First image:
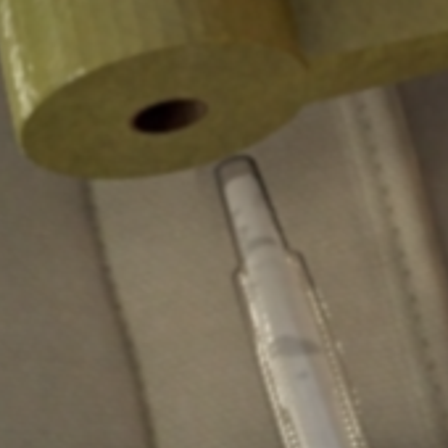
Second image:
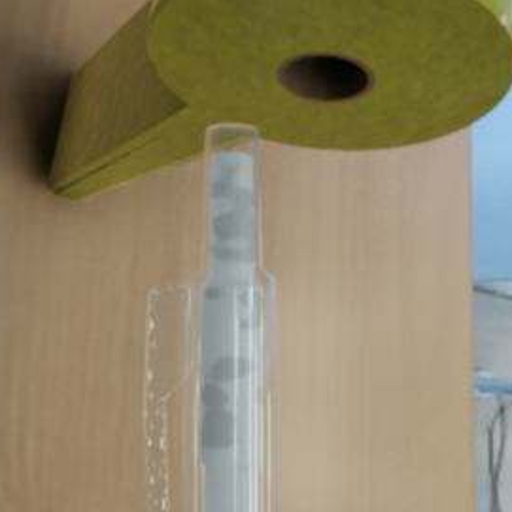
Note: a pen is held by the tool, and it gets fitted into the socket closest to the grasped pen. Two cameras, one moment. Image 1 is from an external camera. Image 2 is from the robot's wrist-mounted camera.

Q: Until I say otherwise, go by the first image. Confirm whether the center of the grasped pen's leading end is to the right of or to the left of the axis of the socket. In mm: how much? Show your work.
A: Leading end at [234, 166], socket at [168, 116]
Gap along the axis ≈ 6.0 mm
Pushed straight in, it lands at [223, 124]
Its miss has a component of 52.1 px to the right
Scale that way ≈ 7.81 px/mm
Offset = 52.1 / 7.81 = 6.7 mm
Answer: Right, 6.7 mm
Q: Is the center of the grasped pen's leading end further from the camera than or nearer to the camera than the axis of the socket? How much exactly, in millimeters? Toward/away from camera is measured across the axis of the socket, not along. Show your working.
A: The first image: leading end at [234, 166], socket at [168, 116]
The second image: leading end at [232, 127], socket at [325, 79]
Let g be the gap along the axis, d the offset away from the first image's camera, and s the offset to the right in the first image
s ≈ 6.7 mm
In the first image it looks 8.1 mm out along the axis: 0.91 g + 0.41 d - 0.01 s = 8.1
In the second image it looks -9.2 mm across the axis (right is positive): -0.77 d - 0.63 s = -9.2
Solving: g = 6.1 mm, d = 6.5 mm
Answer: Further, 6.5 mm
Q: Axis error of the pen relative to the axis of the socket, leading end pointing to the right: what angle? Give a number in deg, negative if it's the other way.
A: -3
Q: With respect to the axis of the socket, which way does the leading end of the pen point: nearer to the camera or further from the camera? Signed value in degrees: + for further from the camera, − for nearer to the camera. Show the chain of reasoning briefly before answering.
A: If it were straight, the pen would be seen about 68° from end-on
It's seen about 57° from end-on
Its back end leans 68 - 57 = 11° nearer to the camera, so its leading end points further from the camera
Answer: 11
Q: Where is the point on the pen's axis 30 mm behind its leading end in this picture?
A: [299, 367]
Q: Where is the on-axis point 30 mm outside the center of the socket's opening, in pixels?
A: [221, 340]
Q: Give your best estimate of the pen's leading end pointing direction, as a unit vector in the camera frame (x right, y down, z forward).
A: [-0.27, -0.83, 0.49]
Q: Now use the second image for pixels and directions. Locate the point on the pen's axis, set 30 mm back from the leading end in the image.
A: [232, 415]
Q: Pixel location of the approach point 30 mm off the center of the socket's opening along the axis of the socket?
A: [292, 366]
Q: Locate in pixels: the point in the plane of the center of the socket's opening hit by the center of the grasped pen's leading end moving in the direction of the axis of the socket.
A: [239, 76]
